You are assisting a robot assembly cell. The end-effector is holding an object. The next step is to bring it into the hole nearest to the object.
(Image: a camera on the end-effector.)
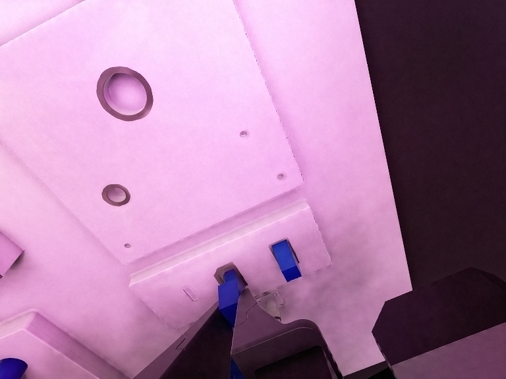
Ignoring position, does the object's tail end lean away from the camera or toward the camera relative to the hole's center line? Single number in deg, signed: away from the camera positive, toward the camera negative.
0
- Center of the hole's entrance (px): [229, 278]
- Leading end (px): [233, 279]
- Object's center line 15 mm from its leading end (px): [235, 299]
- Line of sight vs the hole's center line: 47°
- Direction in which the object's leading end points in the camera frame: [-0.14, -0.49, 0.86]
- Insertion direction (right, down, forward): [-0.14, -0.49, 0.86]
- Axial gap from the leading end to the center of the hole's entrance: 0.7 mm
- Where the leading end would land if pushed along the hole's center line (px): [233, 278]
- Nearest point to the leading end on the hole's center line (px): [229, 279]
